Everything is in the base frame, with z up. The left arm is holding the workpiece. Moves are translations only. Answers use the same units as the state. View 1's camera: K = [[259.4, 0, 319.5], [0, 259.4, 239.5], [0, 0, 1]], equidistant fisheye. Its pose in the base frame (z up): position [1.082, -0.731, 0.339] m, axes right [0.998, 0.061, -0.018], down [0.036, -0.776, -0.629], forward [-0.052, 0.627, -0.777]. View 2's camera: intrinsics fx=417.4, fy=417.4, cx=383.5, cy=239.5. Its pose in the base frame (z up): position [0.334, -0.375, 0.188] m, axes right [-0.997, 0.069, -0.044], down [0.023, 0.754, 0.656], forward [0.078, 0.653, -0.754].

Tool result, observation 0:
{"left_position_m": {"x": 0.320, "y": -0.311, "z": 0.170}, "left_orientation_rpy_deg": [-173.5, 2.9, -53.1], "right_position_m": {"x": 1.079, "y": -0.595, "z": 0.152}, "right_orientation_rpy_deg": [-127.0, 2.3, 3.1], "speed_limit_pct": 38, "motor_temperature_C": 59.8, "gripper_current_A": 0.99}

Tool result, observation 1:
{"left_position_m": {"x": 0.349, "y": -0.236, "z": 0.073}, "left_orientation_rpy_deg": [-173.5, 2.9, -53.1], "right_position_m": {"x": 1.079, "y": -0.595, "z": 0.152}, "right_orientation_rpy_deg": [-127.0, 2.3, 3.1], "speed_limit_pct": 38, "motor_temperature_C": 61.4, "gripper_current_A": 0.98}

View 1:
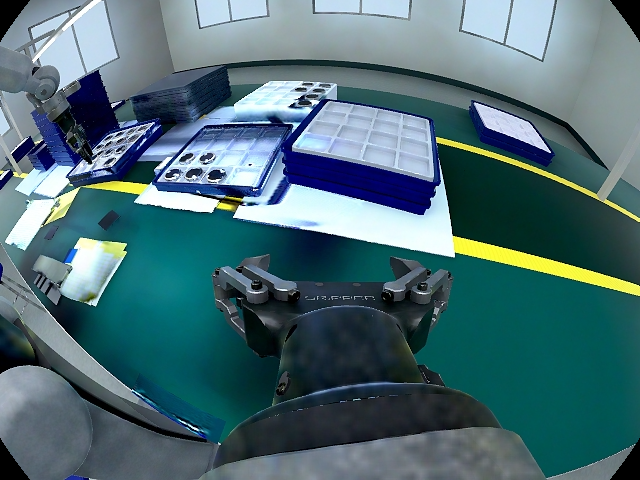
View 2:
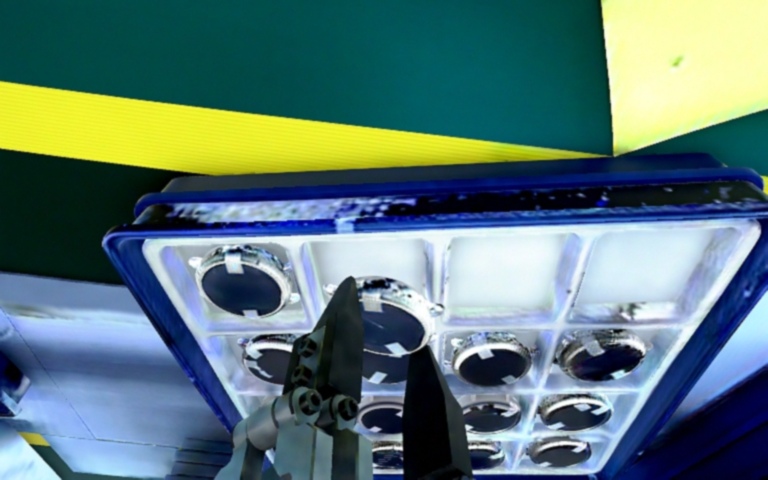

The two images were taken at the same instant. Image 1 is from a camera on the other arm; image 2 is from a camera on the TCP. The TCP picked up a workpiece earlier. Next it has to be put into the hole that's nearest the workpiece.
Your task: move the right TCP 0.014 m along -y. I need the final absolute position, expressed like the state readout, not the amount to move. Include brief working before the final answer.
Now at {"x": 1.079, "y": -0.595, "z": 0.152}
Move by {"x": 0.000, "y": -0.014, "z": 0.000}
x: 1.079 + 0.000 = 1.079
y: -0.595 - 0.014 = -0.609
z: 0.152 + 0.000 = 0.152
Answer: {"x": 1.079, "y": -0.609, "z": 0.152}

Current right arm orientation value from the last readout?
[-127.0, 2.3, 3.1]
